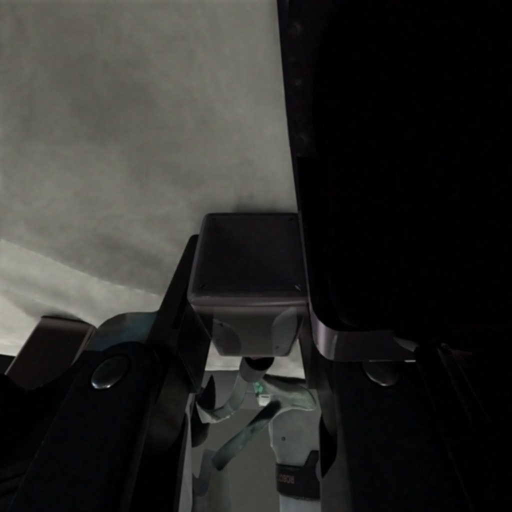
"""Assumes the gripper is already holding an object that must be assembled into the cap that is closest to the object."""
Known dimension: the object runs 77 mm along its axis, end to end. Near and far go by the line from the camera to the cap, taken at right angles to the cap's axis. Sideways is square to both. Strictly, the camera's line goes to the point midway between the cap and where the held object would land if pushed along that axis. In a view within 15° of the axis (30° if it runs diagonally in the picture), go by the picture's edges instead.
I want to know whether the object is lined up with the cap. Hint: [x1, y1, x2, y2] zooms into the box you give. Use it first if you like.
[200, 310, 300, 410]
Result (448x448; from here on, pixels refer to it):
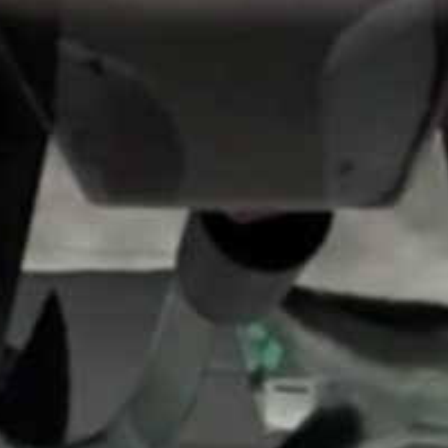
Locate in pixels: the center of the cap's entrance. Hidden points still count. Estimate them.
(266, 197)
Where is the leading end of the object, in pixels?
(249, 162)
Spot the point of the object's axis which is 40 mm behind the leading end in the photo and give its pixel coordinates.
(244, 16)
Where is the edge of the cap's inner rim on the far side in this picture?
(291, 144)
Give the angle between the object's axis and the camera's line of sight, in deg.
16°
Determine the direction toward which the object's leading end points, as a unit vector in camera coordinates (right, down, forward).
[0.01, 0.60, 0.80]
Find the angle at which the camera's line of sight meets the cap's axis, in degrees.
18°
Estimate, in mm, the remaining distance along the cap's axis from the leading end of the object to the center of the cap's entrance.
13 mm
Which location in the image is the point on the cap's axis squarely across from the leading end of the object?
(284, 164)
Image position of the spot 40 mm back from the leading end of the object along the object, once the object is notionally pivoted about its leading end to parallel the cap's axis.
(317, 9)
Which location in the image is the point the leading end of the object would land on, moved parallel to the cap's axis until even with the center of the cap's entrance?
(234, 195)
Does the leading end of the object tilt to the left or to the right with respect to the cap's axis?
right
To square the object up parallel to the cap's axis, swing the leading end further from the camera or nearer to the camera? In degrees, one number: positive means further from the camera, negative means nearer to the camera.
-5
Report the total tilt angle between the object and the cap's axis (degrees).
9°
